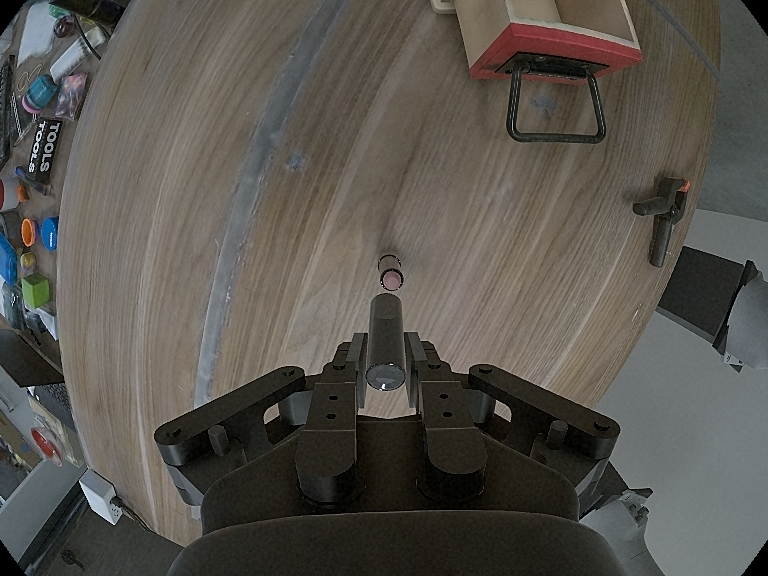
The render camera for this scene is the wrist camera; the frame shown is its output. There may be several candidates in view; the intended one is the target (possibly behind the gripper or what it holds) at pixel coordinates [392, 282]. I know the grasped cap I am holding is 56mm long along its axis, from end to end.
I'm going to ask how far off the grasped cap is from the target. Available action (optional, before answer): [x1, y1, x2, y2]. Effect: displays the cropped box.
[350, 250, 450, 350]
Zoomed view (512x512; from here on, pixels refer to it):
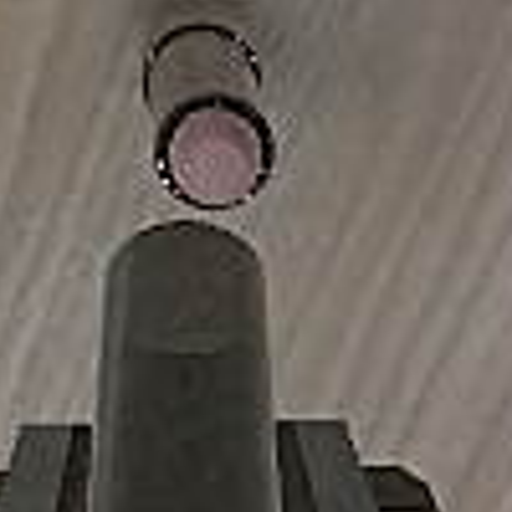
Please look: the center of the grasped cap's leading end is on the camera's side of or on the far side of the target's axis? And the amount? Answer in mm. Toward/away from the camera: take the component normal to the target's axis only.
6 mm to the far side
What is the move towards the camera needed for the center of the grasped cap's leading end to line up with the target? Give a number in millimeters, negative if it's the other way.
6
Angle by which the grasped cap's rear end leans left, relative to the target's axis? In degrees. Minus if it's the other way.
3.7
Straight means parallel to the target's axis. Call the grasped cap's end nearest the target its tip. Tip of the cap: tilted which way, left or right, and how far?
3.7° to the right
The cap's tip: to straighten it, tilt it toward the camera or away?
Away, by 12.8°.
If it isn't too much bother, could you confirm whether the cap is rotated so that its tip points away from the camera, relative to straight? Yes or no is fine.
No
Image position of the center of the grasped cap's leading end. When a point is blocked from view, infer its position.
(185, 290)
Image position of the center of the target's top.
(217, 168)
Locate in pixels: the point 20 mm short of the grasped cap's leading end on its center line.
(184, 398)
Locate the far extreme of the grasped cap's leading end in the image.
(196, 356)
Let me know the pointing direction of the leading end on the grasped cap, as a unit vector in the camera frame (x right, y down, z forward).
[0.01, -0.51, 0.86]
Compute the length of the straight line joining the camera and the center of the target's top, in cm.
20.5 cm
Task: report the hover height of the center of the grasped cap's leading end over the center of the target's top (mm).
25
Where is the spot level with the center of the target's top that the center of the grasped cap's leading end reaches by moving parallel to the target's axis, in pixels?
(178, 220)
